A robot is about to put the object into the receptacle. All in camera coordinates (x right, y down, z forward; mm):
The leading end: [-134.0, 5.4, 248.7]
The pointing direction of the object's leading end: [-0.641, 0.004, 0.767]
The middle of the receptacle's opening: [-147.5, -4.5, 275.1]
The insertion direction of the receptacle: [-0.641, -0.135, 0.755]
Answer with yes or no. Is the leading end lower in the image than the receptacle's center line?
yes
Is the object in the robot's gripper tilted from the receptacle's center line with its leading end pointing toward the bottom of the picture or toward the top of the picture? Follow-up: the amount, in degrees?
8 deg down
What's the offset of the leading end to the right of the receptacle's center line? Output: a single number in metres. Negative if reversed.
-0.0074
